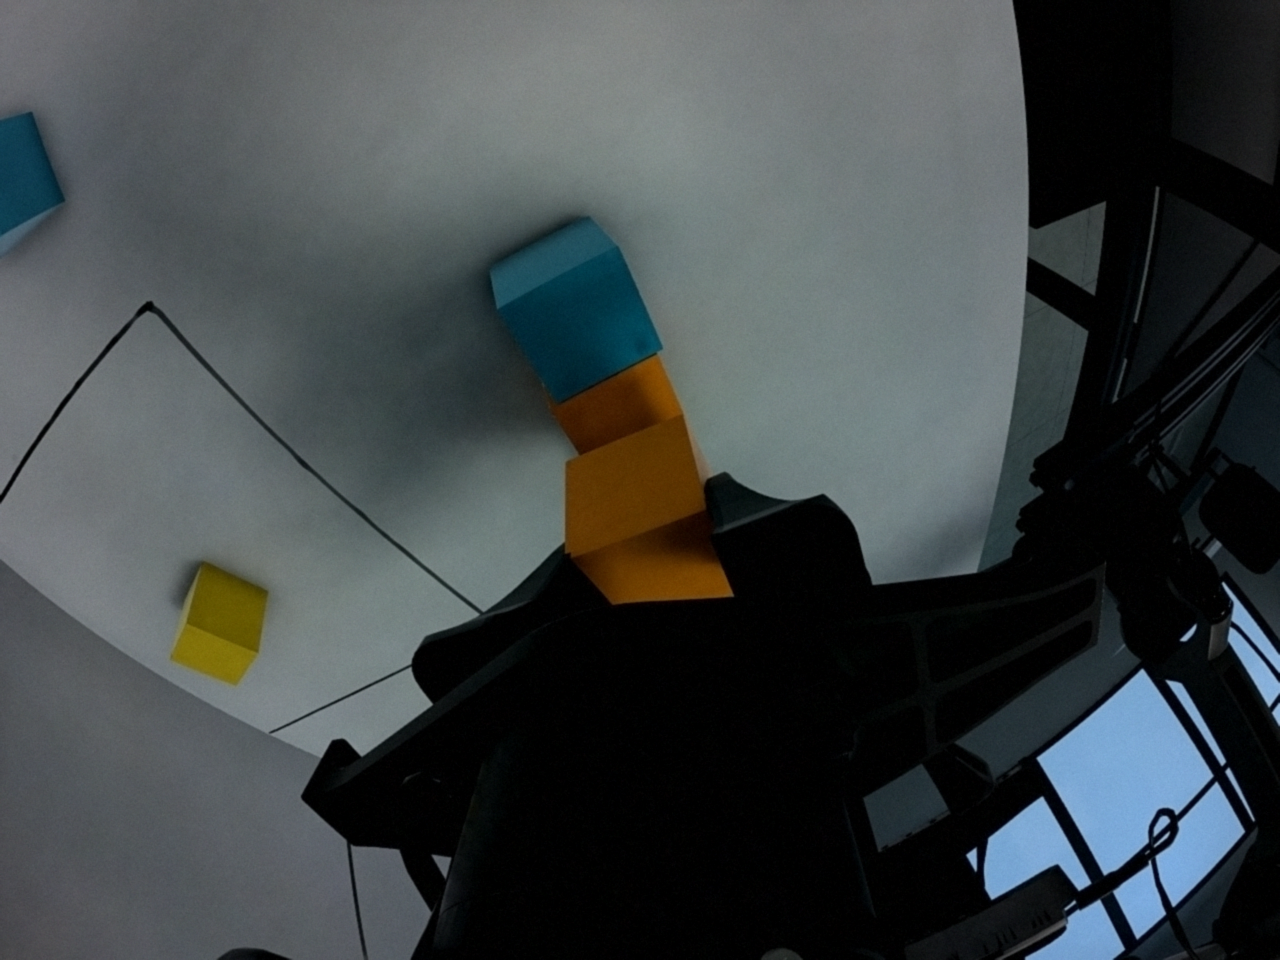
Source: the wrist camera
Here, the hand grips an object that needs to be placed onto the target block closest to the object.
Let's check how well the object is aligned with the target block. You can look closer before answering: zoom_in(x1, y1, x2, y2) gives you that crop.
zoom_in(490, 270, 850, 630)
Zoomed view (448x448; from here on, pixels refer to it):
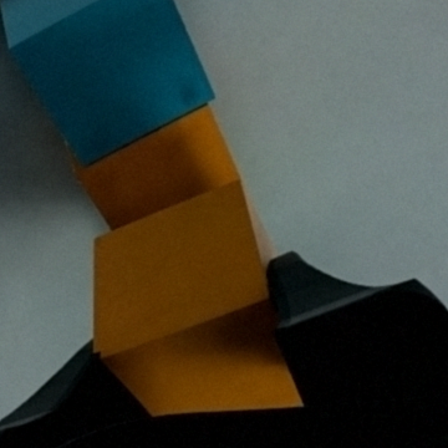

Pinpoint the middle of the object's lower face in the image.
(196, 260)

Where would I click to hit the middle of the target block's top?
(169, 190)

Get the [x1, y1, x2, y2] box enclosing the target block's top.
[73, 102, 254, 267]

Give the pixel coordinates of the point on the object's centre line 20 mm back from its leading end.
(205, 316)

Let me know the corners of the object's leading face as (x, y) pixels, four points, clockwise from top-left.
(93, 238), (239, 177), (290, 281), (160, 329)

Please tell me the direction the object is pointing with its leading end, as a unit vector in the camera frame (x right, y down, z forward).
[-0.09, -0.68, 0.73]

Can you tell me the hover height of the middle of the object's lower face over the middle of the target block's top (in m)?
0.0236

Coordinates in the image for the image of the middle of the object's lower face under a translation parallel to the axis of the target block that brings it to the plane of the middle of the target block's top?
(172, 208)

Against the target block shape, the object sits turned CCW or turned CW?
CCW

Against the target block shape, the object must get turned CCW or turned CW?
CW

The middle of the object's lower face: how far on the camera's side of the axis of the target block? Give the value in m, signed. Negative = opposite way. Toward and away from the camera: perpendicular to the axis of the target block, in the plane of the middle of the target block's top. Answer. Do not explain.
-0.0065

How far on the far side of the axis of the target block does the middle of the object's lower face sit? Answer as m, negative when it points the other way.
0.0065

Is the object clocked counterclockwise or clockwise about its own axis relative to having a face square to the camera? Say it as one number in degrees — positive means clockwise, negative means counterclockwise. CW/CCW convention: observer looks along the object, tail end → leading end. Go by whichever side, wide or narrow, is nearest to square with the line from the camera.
-17

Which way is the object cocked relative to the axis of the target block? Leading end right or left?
right

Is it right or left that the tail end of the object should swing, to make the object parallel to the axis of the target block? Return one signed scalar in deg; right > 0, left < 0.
11
